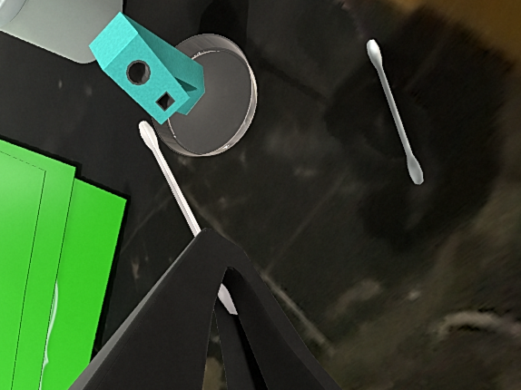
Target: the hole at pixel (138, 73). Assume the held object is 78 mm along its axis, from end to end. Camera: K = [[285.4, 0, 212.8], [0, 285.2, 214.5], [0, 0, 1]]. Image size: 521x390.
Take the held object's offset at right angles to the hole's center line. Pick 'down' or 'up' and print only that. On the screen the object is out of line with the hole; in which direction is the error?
down

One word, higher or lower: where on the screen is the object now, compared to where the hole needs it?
lower

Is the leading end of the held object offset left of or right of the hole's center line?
left

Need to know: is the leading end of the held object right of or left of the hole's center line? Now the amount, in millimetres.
8 mm left

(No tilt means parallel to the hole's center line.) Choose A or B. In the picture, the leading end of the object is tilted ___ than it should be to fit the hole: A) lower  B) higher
B

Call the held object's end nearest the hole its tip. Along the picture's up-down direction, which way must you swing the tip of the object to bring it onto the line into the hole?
Downward
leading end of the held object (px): x=142, y=123
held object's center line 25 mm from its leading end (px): x=164, y=167
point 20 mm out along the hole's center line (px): x=155, y=96
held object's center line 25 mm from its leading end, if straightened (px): x=166, y=163
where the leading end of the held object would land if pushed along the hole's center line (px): x=122, y=89
